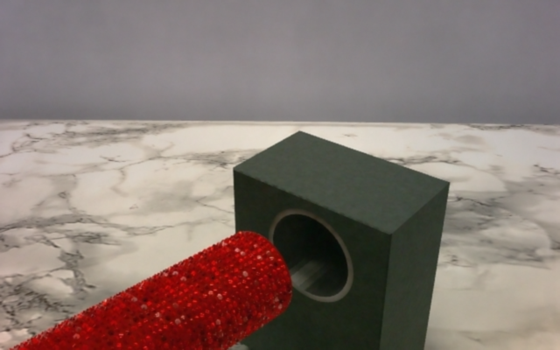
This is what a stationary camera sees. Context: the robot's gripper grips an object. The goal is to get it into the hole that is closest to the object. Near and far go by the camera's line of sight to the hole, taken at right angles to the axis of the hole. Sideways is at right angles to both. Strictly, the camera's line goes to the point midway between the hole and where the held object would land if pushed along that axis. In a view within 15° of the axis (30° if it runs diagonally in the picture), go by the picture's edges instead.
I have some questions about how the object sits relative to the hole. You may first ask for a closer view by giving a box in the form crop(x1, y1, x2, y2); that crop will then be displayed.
crop(10, 10, 350, 350)
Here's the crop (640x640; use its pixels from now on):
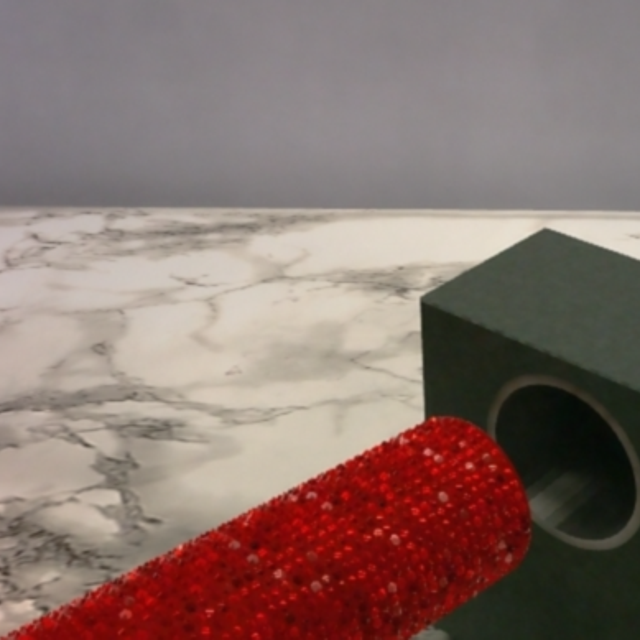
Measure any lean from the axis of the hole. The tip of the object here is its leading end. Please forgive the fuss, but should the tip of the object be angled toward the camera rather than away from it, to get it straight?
No
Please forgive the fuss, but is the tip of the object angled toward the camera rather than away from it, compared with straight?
Yes
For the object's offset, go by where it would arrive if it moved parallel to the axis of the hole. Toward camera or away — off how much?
2.7 mm away from the camera.
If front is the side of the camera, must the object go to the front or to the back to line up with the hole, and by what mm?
To the front, 2.7 mm.
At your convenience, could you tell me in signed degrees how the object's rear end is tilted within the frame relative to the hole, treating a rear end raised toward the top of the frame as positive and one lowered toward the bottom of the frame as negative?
+6°
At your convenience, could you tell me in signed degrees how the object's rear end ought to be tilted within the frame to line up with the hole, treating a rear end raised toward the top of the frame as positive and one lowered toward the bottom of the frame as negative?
-6°
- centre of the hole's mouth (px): (563, 463)
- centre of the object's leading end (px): (476, 490)
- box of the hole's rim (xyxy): [495, 384, 636, 540]
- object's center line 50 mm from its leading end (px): (298, 593)
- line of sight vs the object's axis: 57°
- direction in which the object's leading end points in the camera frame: [0.71, -0.33, 0.62]
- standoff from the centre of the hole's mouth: 23.6 mm
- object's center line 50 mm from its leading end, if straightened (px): (316, 610)
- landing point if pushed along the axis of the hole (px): (538, 443)
